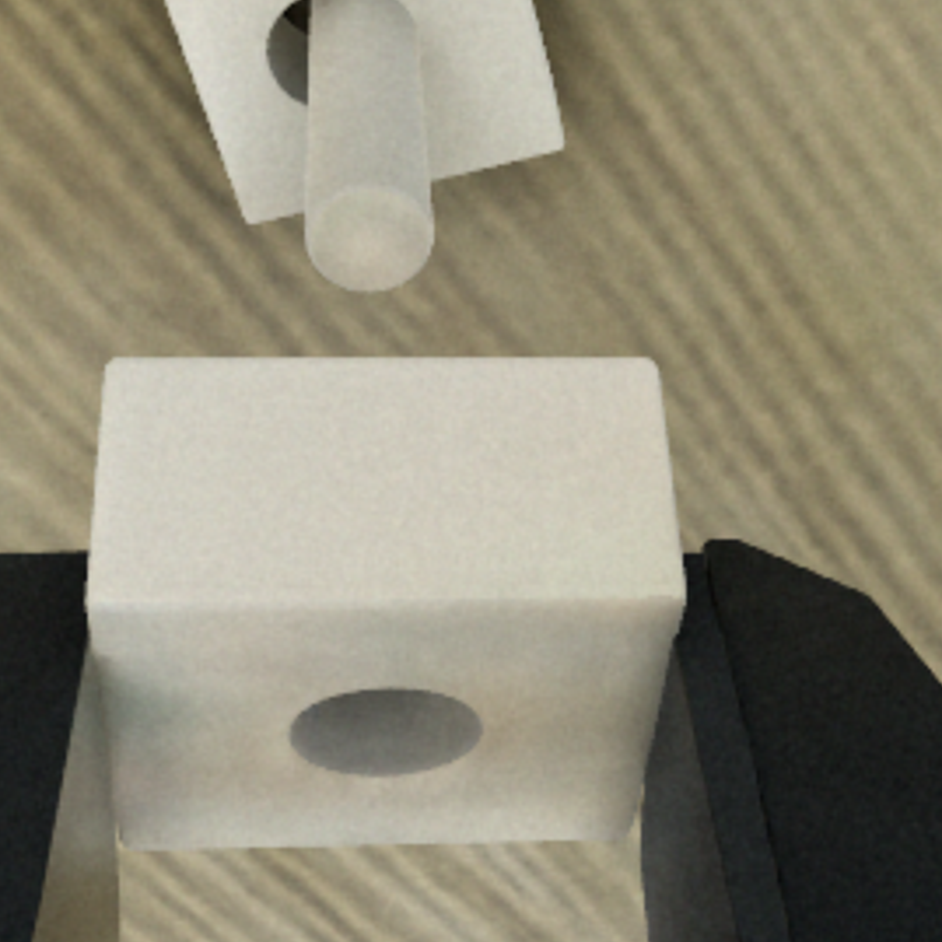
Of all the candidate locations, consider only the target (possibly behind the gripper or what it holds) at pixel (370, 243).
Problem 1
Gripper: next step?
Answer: Swing the held block's tail end 20.0 deg closer to the camera, pivoting on its leading end. Shift the held block 0.8 mm farther from the camera. Then slide it straight on.

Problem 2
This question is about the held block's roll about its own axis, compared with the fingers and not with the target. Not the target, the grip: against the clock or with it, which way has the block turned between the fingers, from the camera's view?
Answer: with

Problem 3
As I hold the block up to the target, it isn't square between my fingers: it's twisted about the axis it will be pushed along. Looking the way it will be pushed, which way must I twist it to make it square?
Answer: Counterclockwise
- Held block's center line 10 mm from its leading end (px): (381, 651)
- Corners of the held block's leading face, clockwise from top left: (98, 351), (665, 348), (609, 617), (134, 625)
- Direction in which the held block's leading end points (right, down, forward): [-0.05, -0.76, 0.65]
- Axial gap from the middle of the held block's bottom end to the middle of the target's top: 30.4 mm
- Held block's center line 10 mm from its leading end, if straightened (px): (382, 610)
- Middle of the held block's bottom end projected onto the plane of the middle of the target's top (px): (370, 233)
